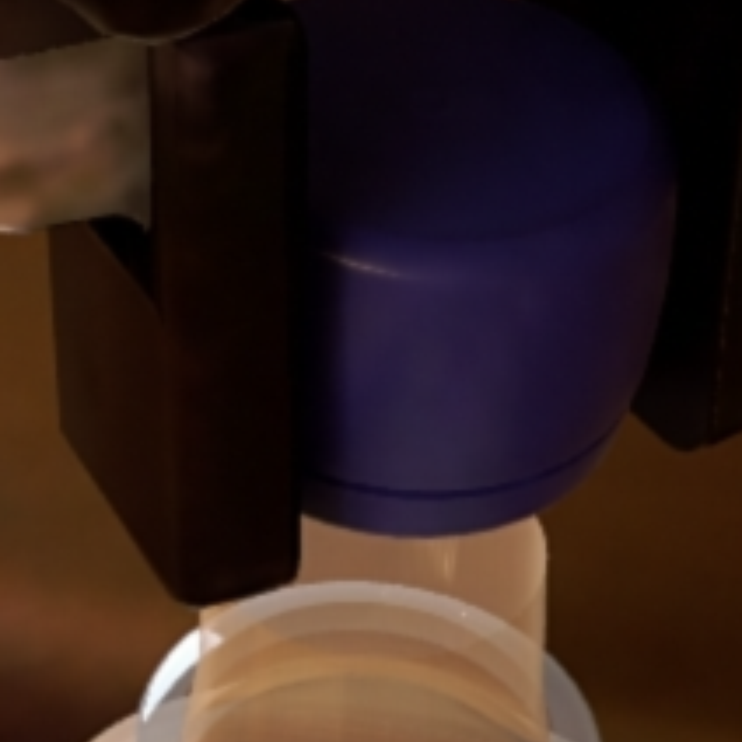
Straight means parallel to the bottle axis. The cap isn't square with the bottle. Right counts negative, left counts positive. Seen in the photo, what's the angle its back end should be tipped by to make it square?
4°
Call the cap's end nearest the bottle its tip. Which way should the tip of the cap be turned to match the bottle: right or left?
Right
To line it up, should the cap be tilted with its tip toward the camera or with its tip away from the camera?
Tilt it 9° with its tip toward the camera.
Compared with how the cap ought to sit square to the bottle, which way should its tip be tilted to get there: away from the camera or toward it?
Toward it
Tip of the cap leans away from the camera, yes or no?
Yes
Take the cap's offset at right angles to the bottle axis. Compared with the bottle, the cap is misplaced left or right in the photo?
Right
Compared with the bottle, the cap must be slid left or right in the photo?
Left
